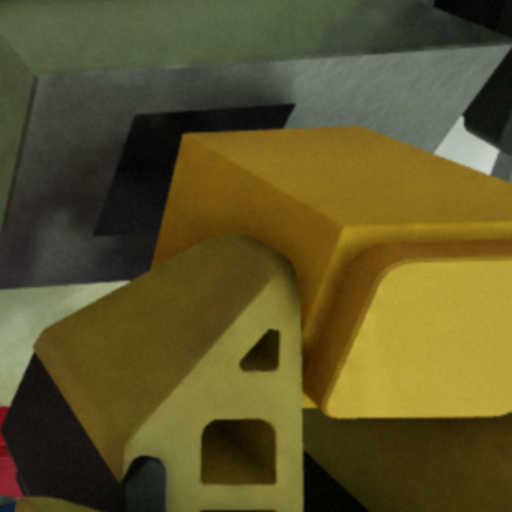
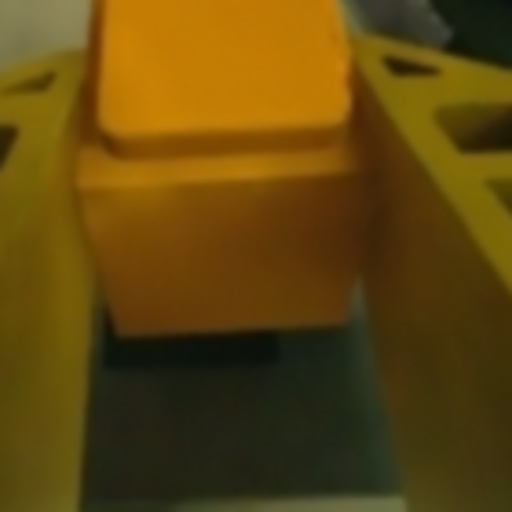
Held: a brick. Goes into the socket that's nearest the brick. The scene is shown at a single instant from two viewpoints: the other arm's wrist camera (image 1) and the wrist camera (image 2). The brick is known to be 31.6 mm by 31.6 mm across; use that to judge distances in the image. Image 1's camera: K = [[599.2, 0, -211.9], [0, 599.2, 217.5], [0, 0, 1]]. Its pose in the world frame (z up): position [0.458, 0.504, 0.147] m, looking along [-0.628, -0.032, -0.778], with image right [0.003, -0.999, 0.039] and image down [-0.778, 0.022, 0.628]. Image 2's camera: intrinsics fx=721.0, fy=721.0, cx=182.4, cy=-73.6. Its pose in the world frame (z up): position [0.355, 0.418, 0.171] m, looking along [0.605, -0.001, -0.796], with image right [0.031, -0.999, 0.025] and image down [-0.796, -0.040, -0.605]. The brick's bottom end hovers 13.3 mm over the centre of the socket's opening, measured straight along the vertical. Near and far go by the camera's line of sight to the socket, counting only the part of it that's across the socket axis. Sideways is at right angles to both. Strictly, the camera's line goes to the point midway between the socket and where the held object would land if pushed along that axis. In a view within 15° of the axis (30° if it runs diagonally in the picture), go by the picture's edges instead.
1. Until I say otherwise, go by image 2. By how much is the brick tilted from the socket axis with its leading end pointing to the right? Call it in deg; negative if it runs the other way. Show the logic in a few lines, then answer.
Leading end at (223, 220)
30 mm back along its center line: (219, 101)
If it were straight, that would be at (240, 150)
The difference has a component of 19.1 px to the left
At about 8.13 px/mm, that's 19.1 / 8.13 = 2.3 mm
Its rear end leans asin(2.3 / 30) = 4° that way, so its leading end points to the right
So: 4
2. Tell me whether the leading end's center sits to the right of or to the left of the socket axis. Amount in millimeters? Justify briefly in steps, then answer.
Leading end at (223, 220), socket at (193, 253)
Gap along the axis ≈ 13.3 mm
Pushed straight in, it lands at (217, 242)
Its miss has a component of 24.4 px to the right
Scale that way ≈ 5.99 px/mm
Offset = 24.4 / 5.99 = 4.1 mm
So: 4.1 mm right
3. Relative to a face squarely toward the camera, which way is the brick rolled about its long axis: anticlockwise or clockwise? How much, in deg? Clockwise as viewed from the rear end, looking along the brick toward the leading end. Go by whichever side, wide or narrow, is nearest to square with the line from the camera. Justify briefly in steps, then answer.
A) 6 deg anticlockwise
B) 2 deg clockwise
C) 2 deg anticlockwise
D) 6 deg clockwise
Across its leading end, its midline runs from (120, 226) to (326, 214)
Square to the camera, that would run from (120, 222) to (327, 218)
So it's rolled about 2° anticlockwise
So: C
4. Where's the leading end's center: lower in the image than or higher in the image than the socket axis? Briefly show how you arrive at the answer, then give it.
Leading end at (223, 220), socket at (193, 253)
Gap along the axis ≈ 13.3 mm
Pushed straight in, it lands at (217, 242)
Its miss has a component of 10.2 px toward the top of the picture
Scale that way ≈ 6.4 px/mm
Offset = 10.2 / 6.4 = 1.6 mm
So: higher
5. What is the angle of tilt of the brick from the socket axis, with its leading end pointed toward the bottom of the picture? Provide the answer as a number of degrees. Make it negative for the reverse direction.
13
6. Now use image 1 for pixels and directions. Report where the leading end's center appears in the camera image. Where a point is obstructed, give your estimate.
(247, 206)
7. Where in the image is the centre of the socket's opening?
(186, 175)
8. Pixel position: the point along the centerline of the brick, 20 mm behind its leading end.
(323, 256)
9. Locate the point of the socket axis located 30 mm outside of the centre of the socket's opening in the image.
(280, 272)
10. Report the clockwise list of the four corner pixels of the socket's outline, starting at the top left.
(134, 114), (296, 103), (231, 227), (92, 236)
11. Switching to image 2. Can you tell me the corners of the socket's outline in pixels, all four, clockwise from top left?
(100, 158), (279, 155), (302, 362), (91, 369)
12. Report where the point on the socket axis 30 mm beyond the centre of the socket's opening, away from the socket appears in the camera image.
(201, 197)
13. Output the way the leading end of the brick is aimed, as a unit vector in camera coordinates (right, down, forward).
[0.05, 0.76, 0.64]
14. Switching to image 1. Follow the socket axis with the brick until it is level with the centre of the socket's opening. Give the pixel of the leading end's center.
(208, 168)
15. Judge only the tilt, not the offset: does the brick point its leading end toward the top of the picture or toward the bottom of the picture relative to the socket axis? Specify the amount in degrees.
7 deg down
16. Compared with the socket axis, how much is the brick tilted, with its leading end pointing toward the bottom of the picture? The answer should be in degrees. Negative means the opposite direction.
7
